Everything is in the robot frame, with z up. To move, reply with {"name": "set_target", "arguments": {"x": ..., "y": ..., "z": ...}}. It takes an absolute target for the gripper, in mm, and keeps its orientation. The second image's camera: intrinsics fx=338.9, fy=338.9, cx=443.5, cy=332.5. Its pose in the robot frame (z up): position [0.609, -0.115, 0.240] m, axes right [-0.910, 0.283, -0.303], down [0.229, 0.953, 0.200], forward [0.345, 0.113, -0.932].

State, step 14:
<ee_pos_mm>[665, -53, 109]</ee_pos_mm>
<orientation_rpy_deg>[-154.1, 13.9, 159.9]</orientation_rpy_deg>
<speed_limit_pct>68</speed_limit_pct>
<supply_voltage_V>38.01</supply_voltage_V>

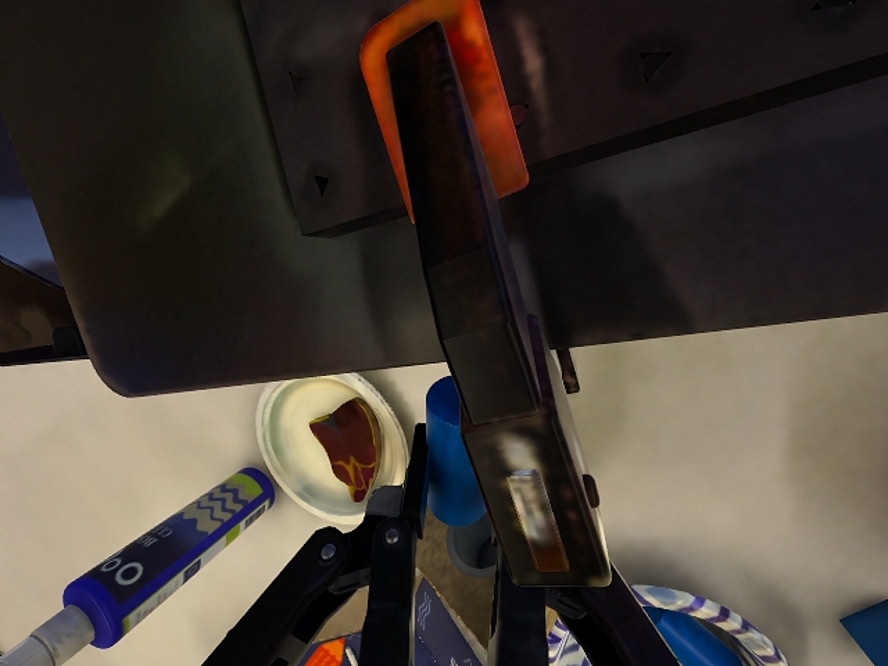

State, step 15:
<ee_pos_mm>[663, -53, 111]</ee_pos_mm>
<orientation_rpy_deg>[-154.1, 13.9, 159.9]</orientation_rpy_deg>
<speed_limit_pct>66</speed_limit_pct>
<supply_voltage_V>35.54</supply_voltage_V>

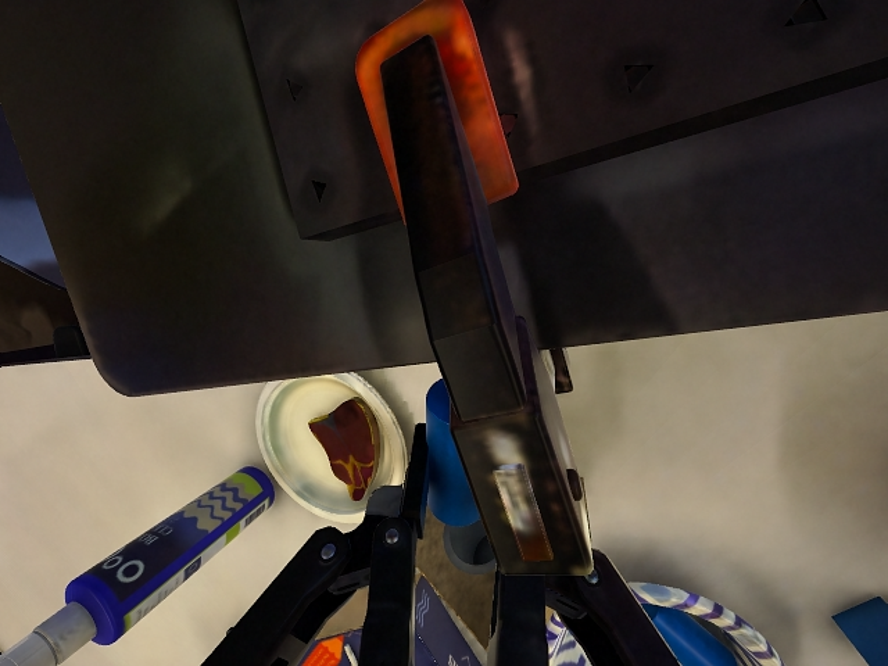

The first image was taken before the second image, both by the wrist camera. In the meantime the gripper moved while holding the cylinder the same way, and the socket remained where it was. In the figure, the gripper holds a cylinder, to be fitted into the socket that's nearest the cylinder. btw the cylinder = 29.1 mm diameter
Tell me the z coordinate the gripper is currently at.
111
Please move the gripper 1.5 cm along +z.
{"name": "set_target", "arguments": {"x": 663, "y": -53, "z": 126}}
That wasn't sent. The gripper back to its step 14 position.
{"name": "set_target", "arguments": {"x": 665, "y": -53, "z": 109}}
